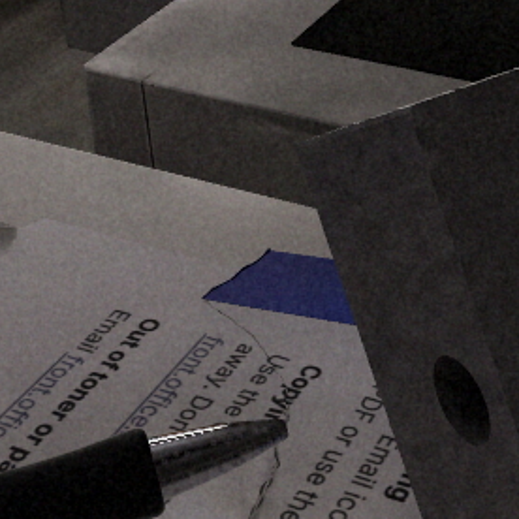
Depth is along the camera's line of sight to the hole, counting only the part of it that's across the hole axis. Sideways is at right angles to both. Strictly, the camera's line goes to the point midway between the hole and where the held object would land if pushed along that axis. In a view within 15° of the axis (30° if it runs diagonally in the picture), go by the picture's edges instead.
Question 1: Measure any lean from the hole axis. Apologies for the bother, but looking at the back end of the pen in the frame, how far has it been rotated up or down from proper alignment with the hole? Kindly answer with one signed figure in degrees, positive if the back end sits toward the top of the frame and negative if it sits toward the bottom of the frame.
+7°
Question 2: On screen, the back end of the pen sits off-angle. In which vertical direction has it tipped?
Up
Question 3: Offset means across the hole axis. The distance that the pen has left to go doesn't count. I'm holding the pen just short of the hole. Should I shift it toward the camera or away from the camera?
I should shift it away from the camera.
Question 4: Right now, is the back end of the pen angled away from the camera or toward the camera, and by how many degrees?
Away from the camera, 12 degrees
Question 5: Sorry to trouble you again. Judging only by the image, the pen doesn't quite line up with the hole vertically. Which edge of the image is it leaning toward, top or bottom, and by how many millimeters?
Top, 7.0 mm
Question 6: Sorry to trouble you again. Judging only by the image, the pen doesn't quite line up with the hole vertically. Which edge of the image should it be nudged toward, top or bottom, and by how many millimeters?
Bottom, 7.0 mm
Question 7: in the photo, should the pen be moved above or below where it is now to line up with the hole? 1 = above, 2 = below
2
